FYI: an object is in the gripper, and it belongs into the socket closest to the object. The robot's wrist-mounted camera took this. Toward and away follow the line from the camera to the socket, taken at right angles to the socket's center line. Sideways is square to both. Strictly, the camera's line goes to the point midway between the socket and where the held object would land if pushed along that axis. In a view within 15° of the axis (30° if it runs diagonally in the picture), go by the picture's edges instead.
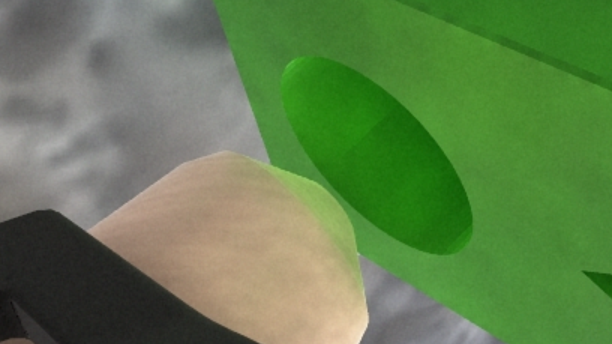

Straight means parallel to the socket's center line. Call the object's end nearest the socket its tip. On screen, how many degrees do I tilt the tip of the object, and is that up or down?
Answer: 4°, up

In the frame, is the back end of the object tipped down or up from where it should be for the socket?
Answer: up

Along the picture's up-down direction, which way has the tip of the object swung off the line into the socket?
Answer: Downward

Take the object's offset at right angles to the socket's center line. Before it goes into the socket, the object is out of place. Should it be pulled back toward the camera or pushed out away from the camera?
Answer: Pushed out

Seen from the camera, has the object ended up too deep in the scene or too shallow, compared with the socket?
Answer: Too shallow

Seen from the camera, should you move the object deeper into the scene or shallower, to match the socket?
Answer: Deeper

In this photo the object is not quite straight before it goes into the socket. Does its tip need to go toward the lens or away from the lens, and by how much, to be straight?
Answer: Away from the lens, 3°

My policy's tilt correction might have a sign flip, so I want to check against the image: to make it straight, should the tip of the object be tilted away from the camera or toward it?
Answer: The tip should be tilted away from the camera.

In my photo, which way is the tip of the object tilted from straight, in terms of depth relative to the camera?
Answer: Toward the camera
